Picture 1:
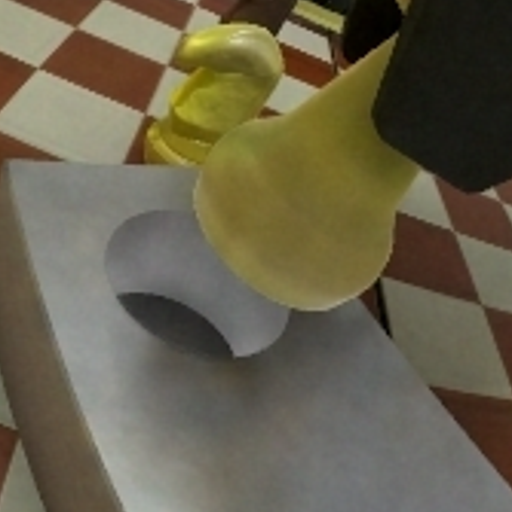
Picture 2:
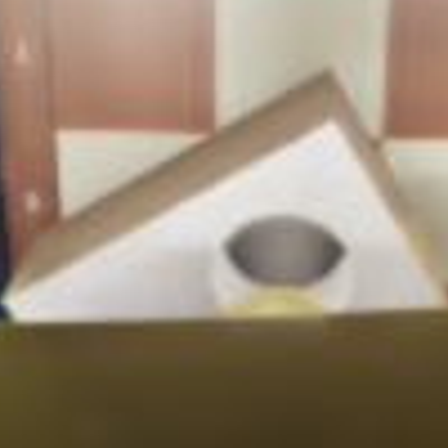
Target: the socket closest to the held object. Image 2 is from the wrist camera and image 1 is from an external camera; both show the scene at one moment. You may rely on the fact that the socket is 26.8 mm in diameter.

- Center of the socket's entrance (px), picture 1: [200, 277]
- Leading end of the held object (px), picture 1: [274, 234]
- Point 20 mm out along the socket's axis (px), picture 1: [257, 168]
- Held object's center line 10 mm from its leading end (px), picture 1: [322, 182]
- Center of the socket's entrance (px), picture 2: [282, 279]
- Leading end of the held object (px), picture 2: [280, 337]
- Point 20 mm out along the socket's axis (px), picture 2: [280, 333]
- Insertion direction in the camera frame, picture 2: [0.05, -0.36, 0.93]
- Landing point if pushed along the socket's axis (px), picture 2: [281, 306]
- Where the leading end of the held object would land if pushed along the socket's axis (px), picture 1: [240, 291]
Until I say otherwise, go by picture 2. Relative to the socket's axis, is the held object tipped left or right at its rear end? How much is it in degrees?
1 degree right
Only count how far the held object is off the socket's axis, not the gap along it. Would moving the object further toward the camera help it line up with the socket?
Yes
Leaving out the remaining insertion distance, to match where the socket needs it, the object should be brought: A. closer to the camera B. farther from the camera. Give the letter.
A
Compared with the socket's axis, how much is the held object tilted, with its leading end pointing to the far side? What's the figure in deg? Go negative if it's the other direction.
-12
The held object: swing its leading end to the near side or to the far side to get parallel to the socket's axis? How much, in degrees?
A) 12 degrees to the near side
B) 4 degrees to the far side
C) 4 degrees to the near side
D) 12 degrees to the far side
D
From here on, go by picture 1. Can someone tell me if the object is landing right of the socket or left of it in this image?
It's landing right of it.
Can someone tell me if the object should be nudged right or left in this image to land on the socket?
It should be nudged left.
